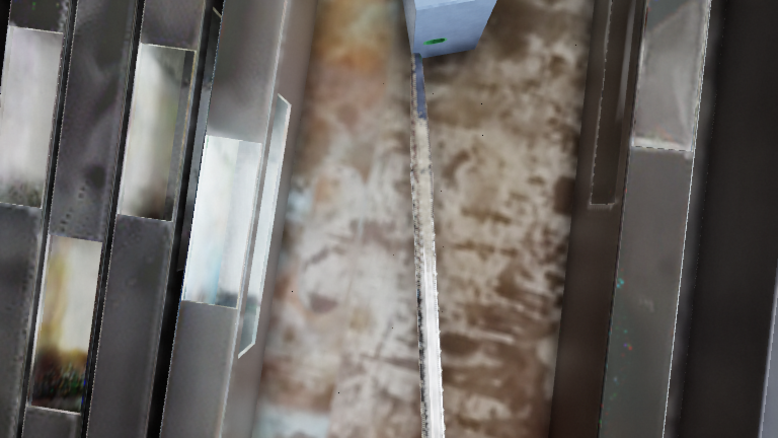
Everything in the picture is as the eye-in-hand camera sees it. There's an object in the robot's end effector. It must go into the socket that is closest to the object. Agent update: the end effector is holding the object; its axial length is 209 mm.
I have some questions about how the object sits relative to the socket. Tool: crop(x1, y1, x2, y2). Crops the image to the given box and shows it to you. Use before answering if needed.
crop(360, 30, 480, 150)
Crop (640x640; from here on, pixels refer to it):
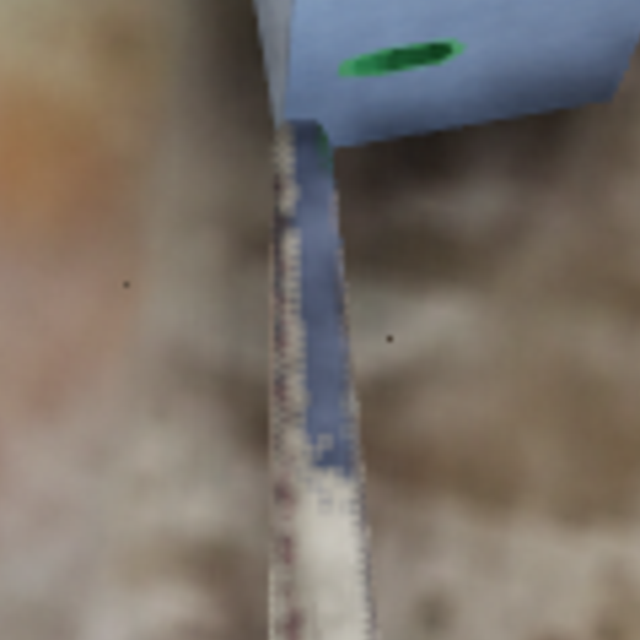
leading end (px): (301, 124)
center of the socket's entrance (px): (402, 58)
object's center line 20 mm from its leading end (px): (313, 394)
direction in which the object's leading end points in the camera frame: [-0.02, -0.94, 0.34]
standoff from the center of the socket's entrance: 0.23 cm
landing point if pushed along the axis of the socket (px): (295, 88)

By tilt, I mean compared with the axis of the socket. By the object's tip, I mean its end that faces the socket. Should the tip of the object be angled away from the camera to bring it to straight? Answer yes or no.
no

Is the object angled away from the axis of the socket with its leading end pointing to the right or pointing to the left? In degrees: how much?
5° right

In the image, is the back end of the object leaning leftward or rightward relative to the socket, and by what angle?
Leftward, 5°

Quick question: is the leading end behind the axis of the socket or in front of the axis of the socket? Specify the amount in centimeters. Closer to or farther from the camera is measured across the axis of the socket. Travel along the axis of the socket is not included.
0.13 cm behind
